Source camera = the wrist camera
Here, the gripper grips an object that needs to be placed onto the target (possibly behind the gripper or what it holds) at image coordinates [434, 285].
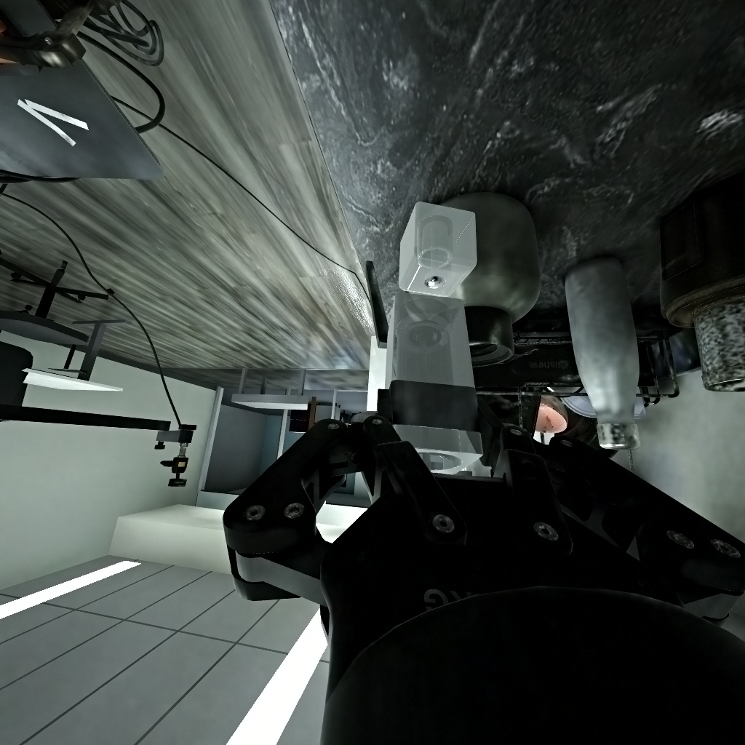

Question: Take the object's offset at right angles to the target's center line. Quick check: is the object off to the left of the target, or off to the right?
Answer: It's off to the left.

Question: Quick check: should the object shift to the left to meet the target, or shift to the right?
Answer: It should shift to the right.

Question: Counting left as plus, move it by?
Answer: -9.0 mm

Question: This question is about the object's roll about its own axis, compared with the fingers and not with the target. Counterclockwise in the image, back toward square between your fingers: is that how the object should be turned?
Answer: Yes

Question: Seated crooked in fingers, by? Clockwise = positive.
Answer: +3°

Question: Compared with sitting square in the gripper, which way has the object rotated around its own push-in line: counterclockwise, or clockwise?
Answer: It has rotated clockwise, by 3 degrees.

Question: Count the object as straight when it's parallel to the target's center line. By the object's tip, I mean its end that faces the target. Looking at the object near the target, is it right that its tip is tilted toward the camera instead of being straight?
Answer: No

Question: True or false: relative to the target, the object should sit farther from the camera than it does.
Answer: True

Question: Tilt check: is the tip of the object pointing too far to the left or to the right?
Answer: left
